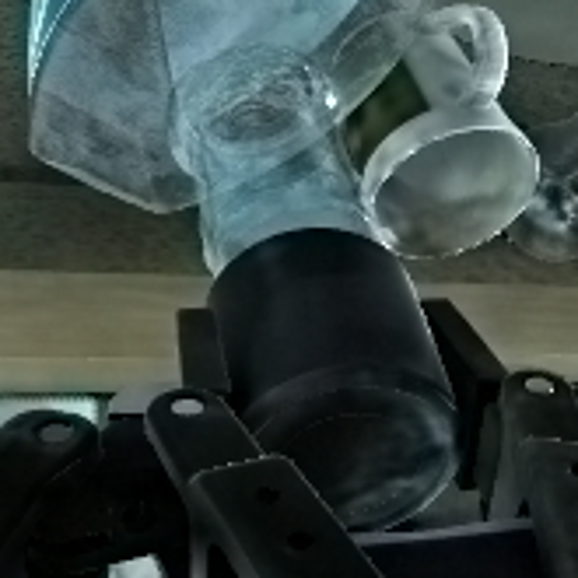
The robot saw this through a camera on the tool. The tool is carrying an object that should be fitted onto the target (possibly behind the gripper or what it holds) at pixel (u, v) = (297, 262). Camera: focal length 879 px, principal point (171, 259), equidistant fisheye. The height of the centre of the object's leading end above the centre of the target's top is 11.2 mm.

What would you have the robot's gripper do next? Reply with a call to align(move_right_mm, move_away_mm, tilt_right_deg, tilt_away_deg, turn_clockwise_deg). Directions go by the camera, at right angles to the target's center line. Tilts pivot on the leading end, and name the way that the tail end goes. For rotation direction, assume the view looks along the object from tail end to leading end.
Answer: align(0.5, -3.1, 0, 19, 0)
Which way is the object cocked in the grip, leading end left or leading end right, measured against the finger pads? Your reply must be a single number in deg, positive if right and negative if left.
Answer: 1
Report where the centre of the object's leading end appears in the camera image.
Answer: (309, 315)
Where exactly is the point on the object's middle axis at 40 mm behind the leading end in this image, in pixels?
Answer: (346, 458)
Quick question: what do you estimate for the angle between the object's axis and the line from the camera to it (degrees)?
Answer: 38 deg
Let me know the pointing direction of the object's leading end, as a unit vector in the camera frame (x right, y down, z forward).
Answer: [-0.03, -0.54, 0.84]
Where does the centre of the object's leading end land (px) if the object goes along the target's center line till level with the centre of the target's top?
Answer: (297, 272)
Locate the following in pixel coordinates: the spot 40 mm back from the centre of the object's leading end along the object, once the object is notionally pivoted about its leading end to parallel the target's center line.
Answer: (358, 496)
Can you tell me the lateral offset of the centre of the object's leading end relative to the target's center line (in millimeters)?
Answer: 3.2 mm
